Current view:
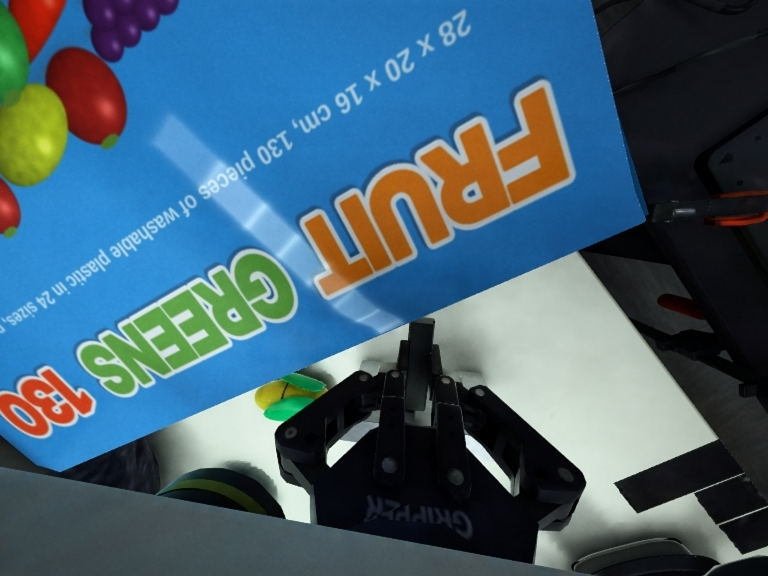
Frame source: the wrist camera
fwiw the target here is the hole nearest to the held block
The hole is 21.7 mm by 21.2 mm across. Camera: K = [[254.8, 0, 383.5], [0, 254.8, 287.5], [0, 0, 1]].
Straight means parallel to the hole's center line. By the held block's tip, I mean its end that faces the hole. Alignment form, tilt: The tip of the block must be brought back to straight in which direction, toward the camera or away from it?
The tip must be brought back 3° away from the camera.

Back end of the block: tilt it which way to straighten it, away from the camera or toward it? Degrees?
Toward the camera, 3°

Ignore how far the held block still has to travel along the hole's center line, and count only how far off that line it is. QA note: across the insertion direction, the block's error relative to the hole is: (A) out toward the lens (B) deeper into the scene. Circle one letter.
A

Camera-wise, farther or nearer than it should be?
Nearer

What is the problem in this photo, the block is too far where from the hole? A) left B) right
B
